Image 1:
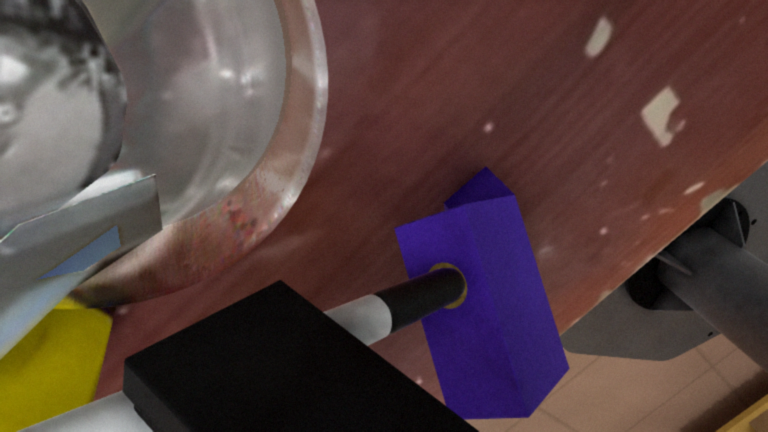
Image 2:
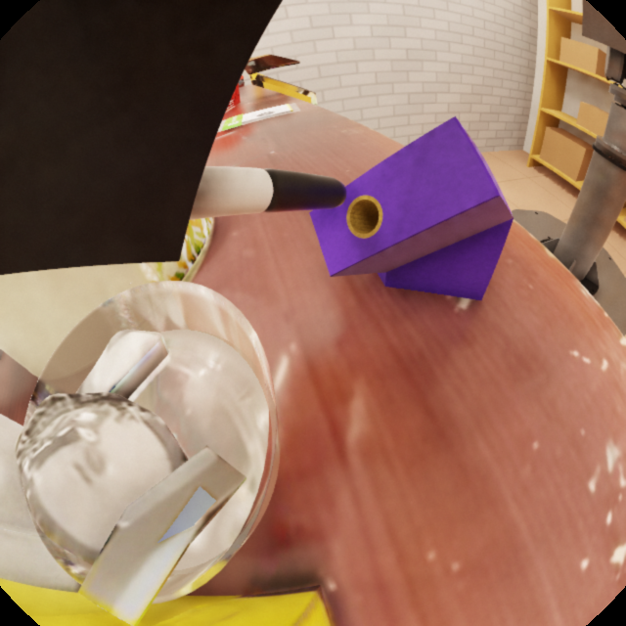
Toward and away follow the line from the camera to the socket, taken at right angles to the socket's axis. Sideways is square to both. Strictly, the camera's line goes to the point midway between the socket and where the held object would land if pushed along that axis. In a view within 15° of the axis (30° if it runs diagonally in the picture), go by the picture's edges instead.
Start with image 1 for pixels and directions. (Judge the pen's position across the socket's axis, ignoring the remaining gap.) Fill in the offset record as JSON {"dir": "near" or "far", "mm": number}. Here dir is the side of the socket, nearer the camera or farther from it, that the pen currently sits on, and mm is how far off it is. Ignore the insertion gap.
{"dir": "near", "mm": 7.6}
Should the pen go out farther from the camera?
Yes
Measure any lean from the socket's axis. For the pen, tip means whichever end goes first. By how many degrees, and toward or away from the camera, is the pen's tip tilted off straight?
9 degrees, toward the camera.
